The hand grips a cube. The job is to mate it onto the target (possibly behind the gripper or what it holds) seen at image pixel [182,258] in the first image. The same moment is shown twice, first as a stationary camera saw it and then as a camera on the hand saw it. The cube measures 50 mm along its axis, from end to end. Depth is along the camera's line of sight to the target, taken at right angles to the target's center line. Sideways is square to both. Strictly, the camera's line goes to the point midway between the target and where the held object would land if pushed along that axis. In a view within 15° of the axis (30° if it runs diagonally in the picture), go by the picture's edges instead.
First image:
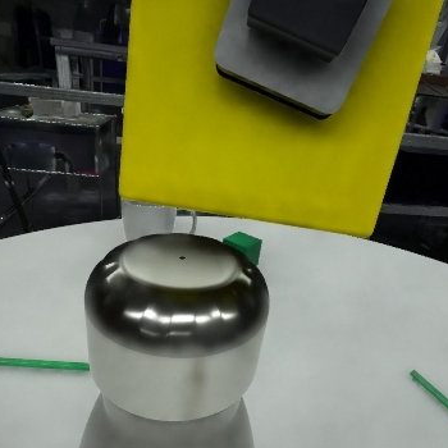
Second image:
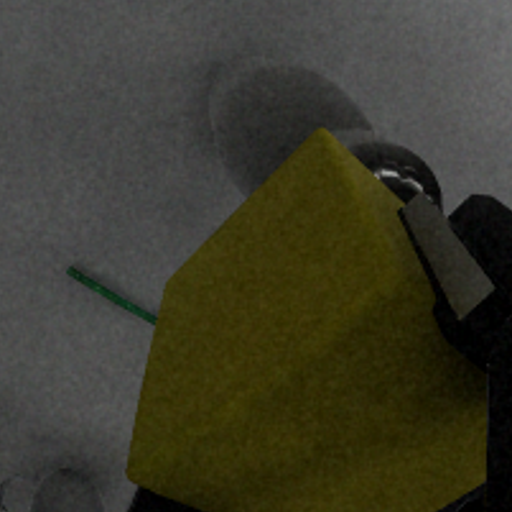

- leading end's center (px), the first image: [241, 199]
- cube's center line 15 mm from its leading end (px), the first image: [252, 138]
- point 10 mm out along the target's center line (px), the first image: [185, 216]
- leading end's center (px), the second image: [319, 274]
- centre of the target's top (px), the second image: [384, 233]
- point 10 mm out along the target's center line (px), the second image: [401, 249]
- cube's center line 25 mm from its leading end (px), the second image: [339, 352]
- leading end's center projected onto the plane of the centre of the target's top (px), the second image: [307, 255]
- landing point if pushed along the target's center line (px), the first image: [236, 235]

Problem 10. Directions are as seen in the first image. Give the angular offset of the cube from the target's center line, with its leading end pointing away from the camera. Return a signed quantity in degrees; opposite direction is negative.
-9.0

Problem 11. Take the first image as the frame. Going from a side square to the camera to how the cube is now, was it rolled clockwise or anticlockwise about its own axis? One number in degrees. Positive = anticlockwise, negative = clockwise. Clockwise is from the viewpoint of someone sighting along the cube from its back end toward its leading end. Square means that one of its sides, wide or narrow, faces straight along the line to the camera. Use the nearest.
3.3

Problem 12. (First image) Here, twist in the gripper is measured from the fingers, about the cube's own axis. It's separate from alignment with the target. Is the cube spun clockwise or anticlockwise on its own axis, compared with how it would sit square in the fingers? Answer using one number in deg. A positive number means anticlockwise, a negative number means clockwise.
1.8

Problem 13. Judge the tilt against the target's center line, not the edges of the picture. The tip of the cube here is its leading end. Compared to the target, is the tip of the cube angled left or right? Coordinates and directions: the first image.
Left.

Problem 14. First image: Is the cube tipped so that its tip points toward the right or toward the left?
Its tip points toward the left.

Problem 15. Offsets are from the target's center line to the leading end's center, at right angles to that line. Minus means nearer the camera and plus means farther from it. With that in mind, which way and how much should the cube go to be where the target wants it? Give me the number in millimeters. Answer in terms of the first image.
-16 mm

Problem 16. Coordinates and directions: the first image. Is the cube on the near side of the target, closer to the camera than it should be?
No

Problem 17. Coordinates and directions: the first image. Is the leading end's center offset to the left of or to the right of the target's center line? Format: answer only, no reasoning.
right

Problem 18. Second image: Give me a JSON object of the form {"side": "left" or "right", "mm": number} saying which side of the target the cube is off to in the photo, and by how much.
{"side": "left", "mm": 18}

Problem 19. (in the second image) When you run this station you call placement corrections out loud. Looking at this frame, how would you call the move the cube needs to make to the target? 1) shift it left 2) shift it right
2
